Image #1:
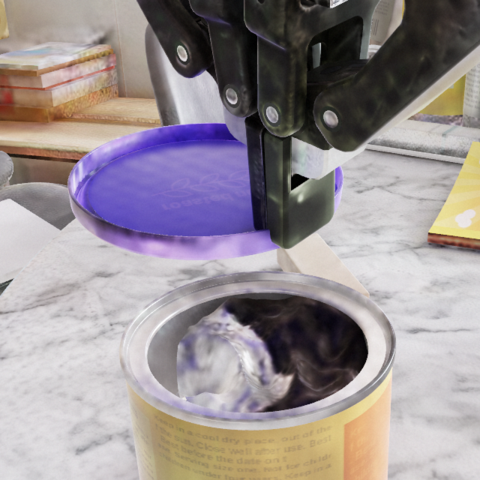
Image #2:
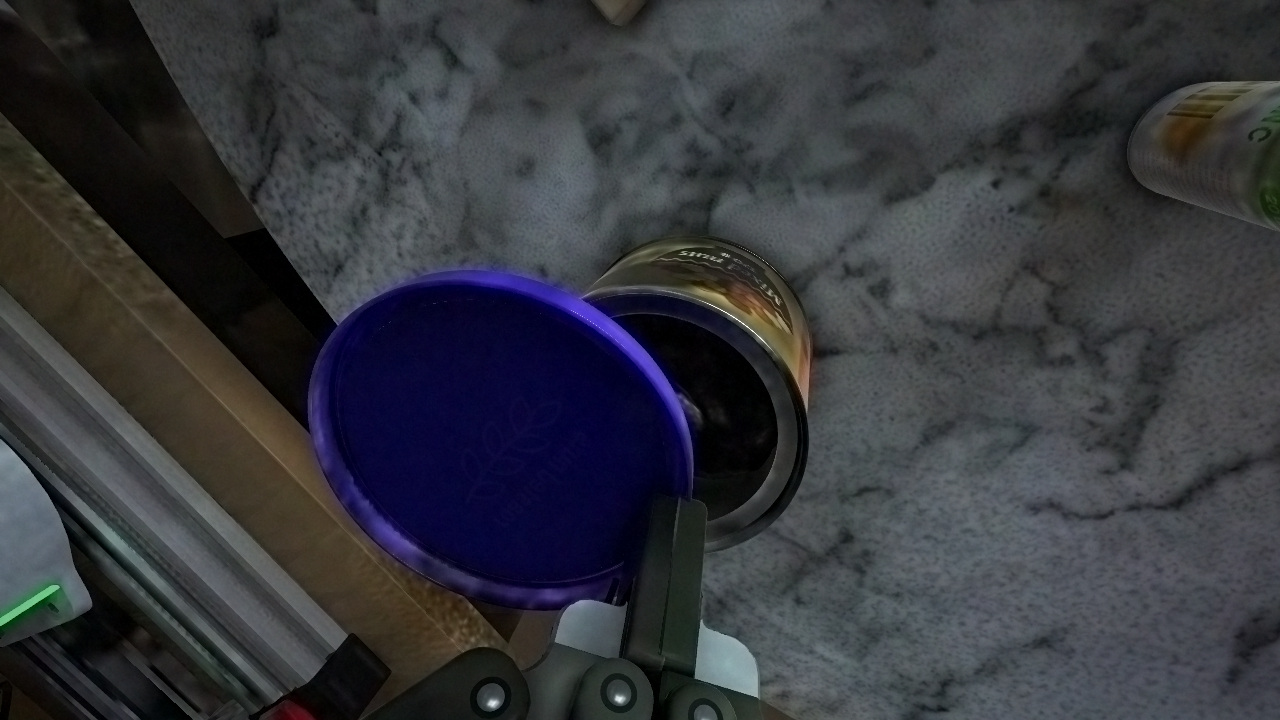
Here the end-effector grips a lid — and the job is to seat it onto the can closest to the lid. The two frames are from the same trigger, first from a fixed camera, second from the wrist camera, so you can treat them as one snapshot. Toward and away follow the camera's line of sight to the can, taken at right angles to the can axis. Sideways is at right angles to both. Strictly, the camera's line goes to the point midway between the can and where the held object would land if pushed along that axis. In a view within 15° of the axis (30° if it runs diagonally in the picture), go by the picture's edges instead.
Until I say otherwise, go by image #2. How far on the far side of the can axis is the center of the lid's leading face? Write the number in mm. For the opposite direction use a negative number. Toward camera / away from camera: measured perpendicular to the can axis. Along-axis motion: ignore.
-1

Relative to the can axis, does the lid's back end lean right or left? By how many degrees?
Right, 5°

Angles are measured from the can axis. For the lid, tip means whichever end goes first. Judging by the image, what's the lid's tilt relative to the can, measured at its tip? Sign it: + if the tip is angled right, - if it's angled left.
-5°

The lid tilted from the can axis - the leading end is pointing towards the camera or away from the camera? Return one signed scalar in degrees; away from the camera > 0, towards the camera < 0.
0
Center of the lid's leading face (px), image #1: x=207, y=194
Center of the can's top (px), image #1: x=256, y=332
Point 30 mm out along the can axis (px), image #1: x=251, y=246
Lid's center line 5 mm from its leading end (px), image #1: x=206, y=180
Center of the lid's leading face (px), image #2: x=507, y=447
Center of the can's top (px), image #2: x=650, y=435
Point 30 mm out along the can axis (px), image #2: x=620, y=498
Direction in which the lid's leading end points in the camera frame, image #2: [0.18, -0.45, 0.87]
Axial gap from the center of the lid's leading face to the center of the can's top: 38 mm
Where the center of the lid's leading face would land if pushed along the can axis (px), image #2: x=567, y=378
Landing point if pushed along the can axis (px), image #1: x=215, y=296
